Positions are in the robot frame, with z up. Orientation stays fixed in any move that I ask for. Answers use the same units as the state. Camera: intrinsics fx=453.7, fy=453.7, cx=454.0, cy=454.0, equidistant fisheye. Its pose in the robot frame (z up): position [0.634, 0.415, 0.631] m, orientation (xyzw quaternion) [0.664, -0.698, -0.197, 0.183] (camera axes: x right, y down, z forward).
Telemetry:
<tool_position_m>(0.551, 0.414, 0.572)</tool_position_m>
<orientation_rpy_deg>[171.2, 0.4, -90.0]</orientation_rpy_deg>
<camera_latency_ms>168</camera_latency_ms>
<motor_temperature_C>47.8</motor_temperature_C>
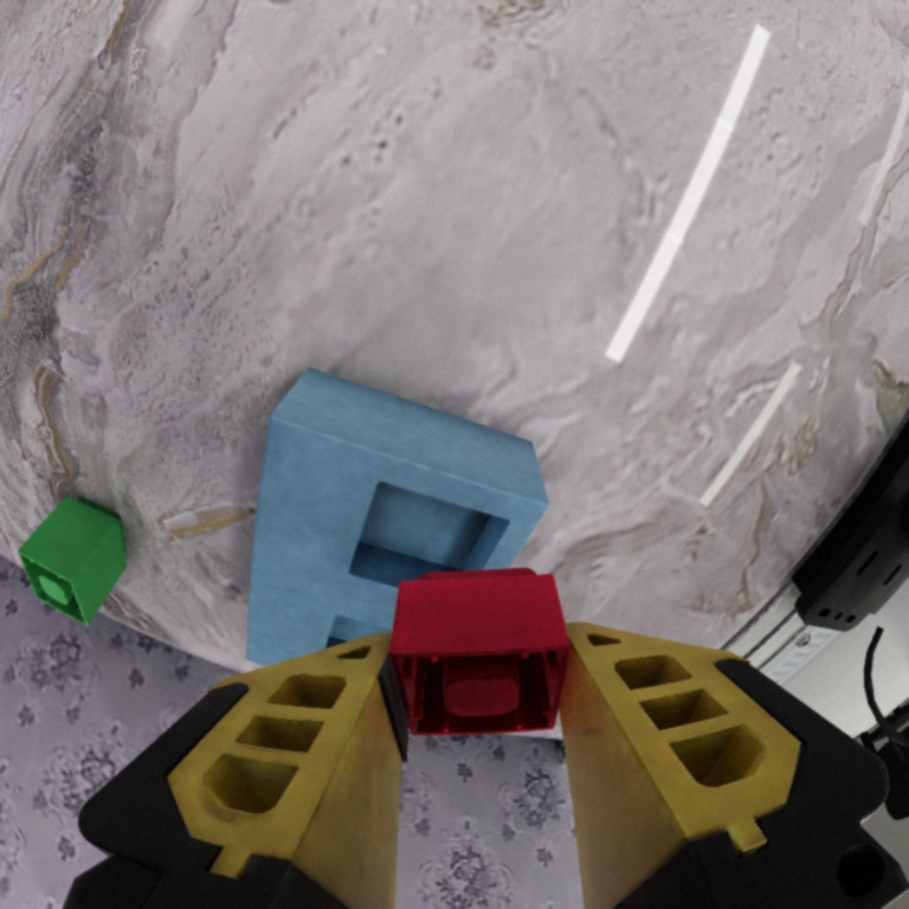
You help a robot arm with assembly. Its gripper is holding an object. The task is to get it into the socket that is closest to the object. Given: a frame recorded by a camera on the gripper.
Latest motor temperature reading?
47.8 C
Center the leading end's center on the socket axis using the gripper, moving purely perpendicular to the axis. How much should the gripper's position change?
(0.000, 0.014, 0.000)
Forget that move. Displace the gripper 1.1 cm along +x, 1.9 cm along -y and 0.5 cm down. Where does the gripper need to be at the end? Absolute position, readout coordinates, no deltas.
(0.562, 0.395, 0.567)
